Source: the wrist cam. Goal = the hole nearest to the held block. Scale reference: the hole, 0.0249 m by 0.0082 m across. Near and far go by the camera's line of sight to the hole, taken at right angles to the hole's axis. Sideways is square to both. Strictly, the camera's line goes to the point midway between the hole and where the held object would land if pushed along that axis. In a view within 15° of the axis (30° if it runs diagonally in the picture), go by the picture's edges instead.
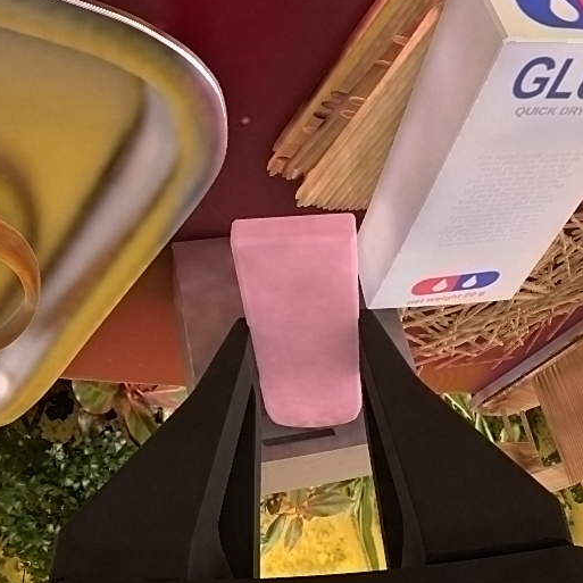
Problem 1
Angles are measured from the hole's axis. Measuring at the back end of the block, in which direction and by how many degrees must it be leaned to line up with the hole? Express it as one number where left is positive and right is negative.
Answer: -17°
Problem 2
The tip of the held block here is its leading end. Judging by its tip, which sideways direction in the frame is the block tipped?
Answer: Right
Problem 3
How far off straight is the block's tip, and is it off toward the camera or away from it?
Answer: 7°, toward the camera
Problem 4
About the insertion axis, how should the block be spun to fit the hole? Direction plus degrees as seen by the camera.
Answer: CCW 13°
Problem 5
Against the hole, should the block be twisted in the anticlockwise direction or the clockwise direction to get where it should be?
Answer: anticlockwise
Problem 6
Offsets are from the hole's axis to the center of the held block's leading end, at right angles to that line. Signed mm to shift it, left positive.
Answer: 1.5 mm
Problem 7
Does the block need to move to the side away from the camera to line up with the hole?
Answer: No
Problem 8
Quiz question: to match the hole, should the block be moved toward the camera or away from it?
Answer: Toward it
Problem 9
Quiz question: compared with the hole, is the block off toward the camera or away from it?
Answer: Away from it
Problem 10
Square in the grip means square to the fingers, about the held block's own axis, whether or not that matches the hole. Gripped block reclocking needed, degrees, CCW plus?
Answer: +2°
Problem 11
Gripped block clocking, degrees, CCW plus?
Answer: -2°
